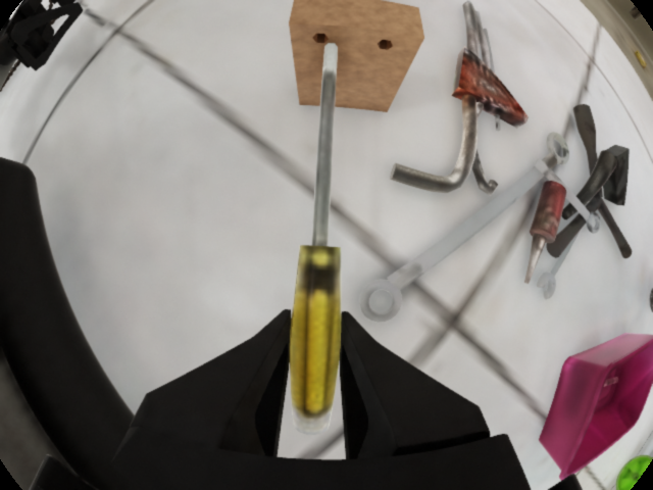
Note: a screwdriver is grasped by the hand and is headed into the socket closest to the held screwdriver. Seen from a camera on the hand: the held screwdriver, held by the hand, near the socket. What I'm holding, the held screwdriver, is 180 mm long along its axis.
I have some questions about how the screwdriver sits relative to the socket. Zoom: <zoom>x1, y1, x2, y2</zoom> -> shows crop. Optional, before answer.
<zoom>270, 0, 380, 110</zoom>
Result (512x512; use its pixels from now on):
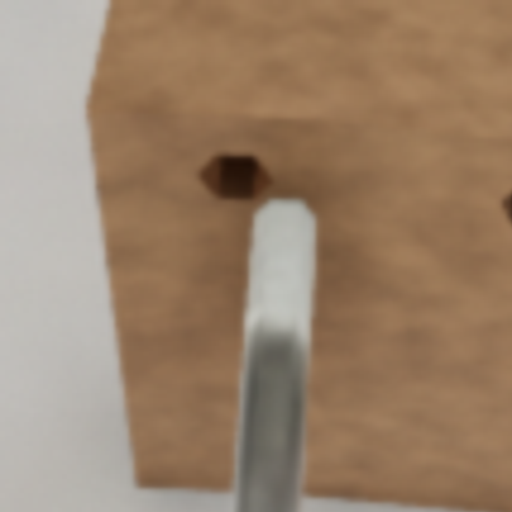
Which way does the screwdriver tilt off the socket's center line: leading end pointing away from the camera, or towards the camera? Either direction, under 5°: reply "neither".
neither
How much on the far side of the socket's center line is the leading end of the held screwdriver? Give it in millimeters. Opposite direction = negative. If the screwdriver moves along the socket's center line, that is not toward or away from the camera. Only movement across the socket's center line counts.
3.6
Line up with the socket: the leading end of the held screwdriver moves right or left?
left
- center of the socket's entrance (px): [235, 177]
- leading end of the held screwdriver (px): [285, 216]
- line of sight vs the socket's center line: 45°
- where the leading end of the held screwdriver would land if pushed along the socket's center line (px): [286, 203]
